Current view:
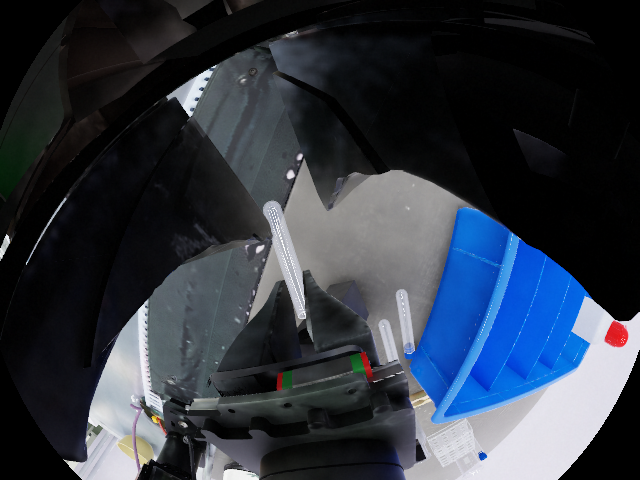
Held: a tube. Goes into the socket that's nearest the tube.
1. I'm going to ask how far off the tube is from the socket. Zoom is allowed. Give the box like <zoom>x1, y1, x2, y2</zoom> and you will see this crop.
<zoom>240, 220, 380, 360</zoom>
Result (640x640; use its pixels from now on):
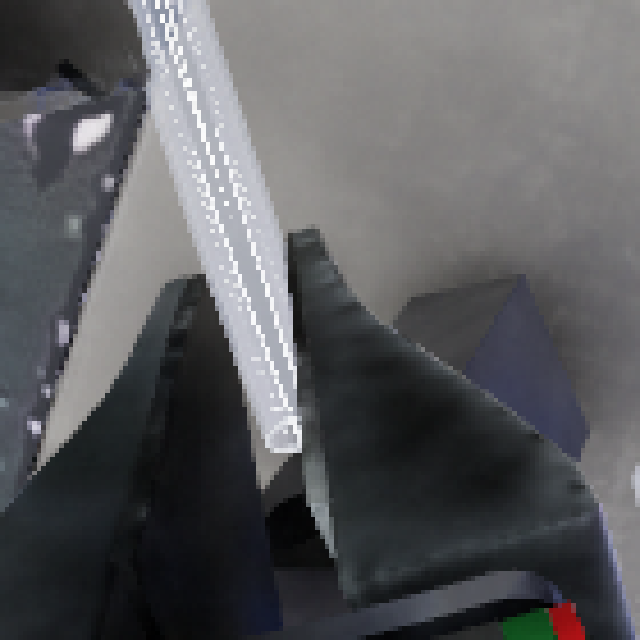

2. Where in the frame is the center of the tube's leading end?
(305, 431)

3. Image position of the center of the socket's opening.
(300, 516)

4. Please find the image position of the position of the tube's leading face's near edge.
(314, 445)

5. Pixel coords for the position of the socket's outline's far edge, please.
(290, 497)

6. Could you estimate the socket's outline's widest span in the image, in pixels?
95 px

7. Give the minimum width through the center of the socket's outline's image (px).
46 px

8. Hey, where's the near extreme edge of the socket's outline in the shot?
(311, 538)

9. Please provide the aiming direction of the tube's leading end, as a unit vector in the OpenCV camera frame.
[0.29, 0.95, 0.09]

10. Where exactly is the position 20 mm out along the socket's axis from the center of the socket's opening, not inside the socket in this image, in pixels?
(239, 407)

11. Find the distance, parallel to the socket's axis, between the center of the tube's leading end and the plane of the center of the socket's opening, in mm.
11.0 mm

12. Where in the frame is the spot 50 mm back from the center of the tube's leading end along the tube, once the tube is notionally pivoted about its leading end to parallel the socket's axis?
(146, 120)

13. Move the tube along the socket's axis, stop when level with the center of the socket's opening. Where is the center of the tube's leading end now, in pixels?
(337, 490)

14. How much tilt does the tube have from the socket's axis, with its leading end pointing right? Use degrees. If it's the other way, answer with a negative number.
-8.1

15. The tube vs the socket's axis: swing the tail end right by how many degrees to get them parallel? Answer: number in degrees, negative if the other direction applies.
-8.1

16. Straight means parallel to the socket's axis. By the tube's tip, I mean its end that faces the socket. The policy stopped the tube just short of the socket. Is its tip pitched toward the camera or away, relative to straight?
Its tip is pitched toward the camera.

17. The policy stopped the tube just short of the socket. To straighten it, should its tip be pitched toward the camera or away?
Its tip should be pitched away from the camera.
